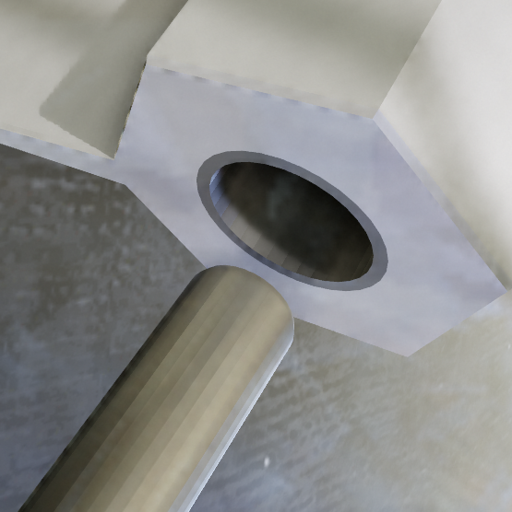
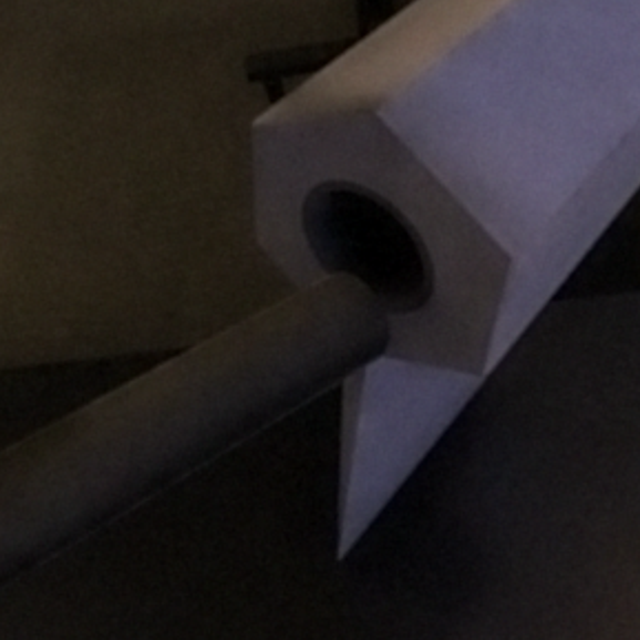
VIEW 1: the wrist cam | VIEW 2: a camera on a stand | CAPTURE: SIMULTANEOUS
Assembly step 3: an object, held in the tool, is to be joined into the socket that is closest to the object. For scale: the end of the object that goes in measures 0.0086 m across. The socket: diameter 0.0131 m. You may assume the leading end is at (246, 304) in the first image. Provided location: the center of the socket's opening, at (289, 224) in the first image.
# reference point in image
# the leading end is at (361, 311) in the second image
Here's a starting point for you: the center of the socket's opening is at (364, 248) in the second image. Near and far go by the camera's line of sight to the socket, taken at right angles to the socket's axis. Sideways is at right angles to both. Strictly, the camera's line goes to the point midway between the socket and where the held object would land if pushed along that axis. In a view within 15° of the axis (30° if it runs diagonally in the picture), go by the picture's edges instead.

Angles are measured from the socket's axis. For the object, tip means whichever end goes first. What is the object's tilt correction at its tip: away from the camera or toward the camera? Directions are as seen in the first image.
The tip needs 13° toward the camera.

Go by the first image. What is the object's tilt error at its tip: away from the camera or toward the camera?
The tip is off by 13° away from the camera.

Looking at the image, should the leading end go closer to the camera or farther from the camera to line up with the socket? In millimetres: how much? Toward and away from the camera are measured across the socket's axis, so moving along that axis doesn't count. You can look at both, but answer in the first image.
3.9 mm closer

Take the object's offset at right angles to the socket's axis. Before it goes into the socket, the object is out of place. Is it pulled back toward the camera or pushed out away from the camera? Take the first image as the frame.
Pushed out
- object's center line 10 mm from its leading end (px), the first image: (178, 403)
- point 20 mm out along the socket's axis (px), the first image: (147, 462)
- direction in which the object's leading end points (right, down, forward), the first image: [0.47, -0.61, 0.64]
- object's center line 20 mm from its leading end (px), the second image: (174, 419)
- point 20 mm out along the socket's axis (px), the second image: (223, 383)
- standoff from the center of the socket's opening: 5.4 mm
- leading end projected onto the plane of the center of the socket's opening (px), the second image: (395, 277)
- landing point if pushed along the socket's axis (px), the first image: (279, 248)
